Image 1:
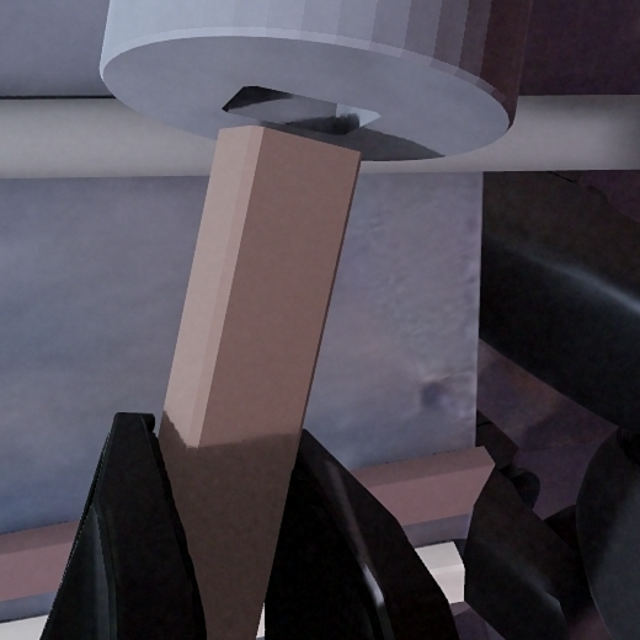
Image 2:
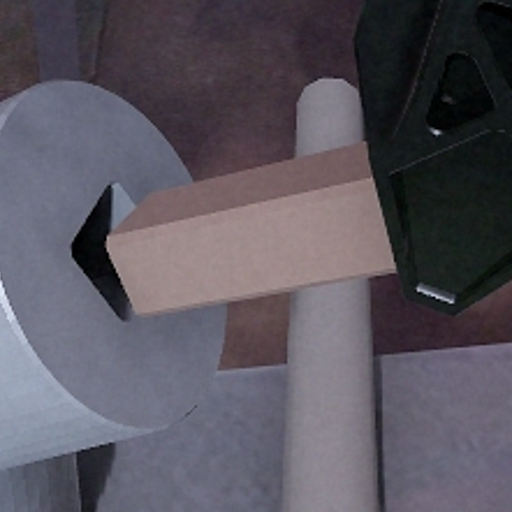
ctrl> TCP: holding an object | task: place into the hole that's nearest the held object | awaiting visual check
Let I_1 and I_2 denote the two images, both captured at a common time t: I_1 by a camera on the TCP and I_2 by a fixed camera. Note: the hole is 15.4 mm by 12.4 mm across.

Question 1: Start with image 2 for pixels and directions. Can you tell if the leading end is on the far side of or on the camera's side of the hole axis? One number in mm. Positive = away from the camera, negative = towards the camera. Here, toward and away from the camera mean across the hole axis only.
1.0

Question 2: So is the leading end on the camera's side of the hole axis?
no

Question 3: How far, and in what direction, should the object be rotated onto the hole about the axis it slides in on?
11 degrees counterclockwise

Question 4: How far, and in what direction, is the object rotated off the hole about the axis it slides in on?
11 degrees clockwise

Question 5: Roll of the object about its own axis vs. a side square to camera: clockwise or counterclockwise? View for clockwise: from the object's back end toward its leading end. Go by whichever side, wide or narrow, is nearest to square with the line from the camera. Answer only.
counterclockwise

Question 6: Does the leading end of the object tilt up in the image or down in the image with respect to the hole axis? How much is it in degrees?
up, 6 deg

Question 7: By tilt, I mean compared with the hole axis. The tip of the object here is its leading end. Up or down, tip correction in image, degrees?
Down 6°

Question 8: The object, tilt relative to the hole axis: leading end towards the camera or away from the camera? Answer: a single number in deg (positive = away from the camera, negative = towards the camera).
-2

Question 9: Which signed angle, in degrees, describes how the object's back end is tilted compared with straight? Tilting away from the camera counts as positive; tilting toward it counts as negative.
+2°

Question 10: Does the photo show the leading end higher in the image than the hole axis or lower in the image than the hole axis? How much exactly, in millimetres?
lower, 1.6 mm

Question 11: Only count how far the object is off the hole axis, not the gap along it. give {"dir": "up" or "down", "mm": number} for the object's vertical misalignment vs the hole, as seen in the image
{"dir": "down", "mm": 1.6}
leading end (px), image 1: [289, 141]
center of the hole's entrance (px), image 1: [297, 112]
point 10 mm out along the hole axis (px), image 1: [283, 200]
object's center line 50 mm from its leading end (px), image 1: [203, 553]
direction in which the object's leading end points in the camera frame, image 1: [0.20, -0.98, -0.10]
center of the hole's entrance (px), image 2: [119, 249]
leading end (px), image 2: [146, 254]
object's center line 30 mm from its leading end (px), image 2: [371, 206]
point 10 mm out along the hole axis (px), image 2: [183, 226]
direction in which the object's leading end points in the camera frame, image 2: [-0.84, 0.18, 0.51]
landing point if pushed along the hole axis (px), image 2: [128, 260]
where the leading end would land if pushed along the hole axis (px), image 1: [293, 116]
